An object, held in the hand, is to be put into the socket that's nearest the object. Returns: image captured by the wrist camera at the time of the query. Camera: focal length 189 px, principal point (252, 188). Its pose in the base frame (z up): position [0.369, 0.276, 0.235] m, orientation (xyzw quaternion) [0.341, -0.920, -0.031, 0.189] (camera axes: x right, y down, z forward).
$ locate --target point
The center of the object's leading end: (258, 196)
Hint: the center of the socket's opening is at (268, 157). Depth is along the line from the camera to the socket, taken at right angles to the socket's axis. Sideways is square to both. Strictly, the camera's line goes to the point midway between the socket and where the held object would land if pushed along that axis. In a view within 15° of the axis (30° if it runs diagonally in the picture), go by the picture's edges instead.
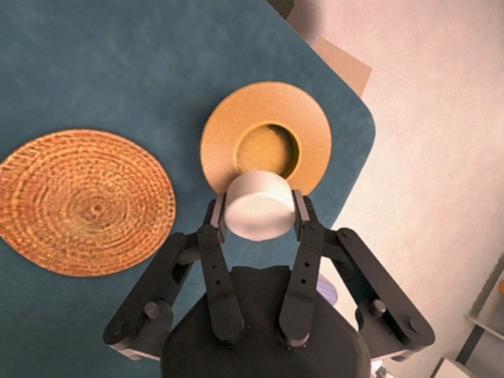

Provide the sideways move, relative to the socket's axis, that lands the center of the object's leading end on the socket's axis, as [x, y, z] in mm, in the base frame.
[14.0, -26.4, 9.1]

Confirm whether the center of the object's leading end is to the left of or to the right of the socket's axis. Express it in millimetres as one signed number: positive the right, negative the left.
-22.2

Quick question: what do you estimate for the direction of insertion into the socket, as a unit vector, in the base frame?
[0.03, -0.31, -0.95]

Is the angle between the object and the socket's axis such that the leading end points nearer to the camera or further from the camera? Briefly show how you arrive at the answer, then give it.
Leading end at (258, 196)
20 mm back along its center line: (259, 213)
If it were straight, that would be at (263, 208)
The difference has a component of 4.0 px further from the camera
At about 1.08 px/mm, that's 4.0 / 1.08 = 3.7 mm
Its back end leans asin(3.7 / 20) = 11° that way, so its leading end points nearer to the camera
So: nearer

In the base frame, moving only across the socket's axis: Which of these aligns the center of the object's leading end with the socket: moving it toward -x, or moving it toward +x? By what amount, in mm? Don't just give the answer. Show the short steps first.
Move to the right ≈ 22.2 mm, along [-0.31, -0.91, 0.29]
Move further from the camera ≈ -22.0 mm, along [-0.95, 0.29, -0.13]
x: 22.2 × -0.31 + -22.0 × -0.95 = 14.0 mm
So: 14.0 mm +x

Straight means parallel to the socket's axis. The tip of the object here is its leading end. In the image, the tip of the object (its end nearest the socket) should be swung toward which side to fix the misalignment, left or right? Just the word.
left

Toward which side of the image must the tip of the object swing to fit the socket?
Left

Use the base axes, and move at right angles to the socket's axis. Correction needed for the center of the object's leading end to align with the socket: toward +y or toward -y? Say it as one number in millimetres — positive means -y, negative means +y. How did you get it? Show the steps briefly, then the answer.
Move to the right ≈ 22.2 mm, along [-0.31, -0.91, 0.29]
Move further from the camera ≈ -22.0 mm, along [-0.95, 0.29, -0.13]
y: 22.2 × -0.91 + -22.0 × 0.29 = -26.6 mm
So: 26.6

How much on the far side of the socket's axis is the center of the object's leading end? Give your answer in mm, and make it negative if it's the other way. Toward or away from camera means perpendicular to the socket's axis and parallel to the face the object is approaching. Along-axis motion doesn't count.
22.0
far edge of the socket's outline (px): (280, 182)
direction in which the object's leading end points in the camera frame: [0.01, -0.67, 0.75]
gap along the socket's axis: 14.6 mm
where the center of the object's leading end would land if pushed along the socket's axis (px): (256, 188)
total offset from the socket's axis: 31.2 mm
